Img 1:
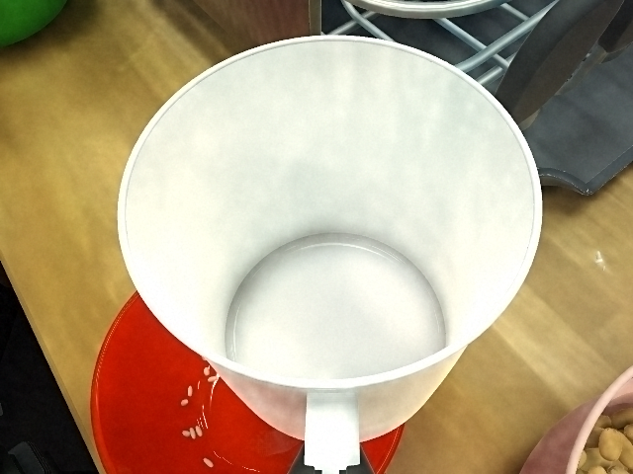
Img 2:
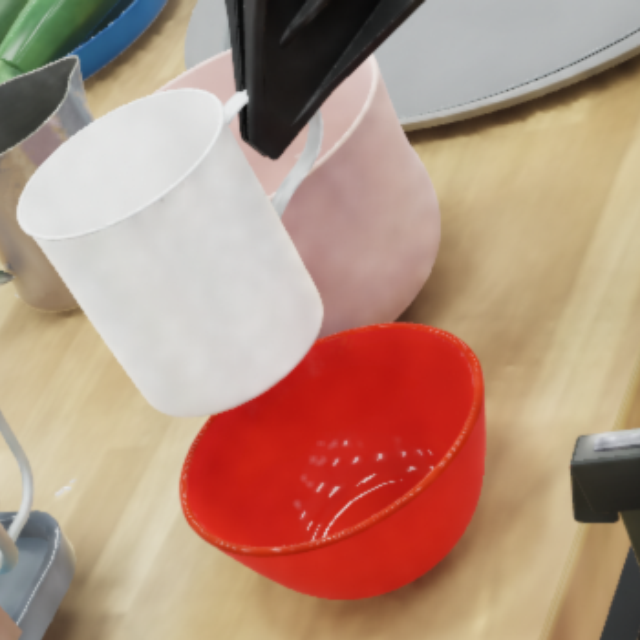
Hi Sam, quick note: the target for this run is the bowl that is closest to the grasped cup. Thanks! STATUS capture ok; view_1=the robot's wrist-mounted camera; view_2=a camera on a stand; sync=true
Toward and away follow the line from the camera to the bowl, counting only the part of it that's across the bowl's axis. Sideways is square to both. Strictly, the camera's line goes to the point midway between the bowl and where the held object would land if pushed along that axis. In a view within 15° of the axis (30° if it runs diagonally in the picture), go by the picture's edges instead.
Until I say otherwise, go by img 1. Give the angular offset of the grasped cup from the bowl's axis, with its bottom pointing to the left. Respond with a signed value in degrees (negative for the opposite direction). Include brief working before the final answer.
Bottom at (334, 330)
50 mm back along its center line: (330, 256)
If it were straight, that would be at (326, 257)
The difference has a component of 4.0 px to the right
At about 4.4 px/mm, that's 4.0 / 4.4 = 0.9 mm
Its tail end leans asin(0.9 / 50) = 1° that way, so its bottom points to the left
Answer: +1
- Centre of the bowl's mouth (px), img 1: (249, 373)
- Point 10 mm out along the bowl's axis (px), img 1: (243, 365)
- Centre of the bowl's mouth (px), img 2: (328, 432)
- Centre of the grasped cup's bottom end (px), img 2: (236, 352)
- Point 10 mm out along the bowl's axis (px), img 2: (316, 411)
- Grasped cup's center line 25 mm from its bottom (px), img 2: (201, 296)
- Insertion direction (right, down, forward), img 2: [0.42, 0.67, 0.62]
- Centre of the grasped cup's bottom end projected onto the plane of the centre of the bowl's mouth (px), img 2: (271, 411)
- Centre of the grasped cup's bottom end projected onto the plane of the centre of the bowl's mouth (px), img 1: (337, 356)
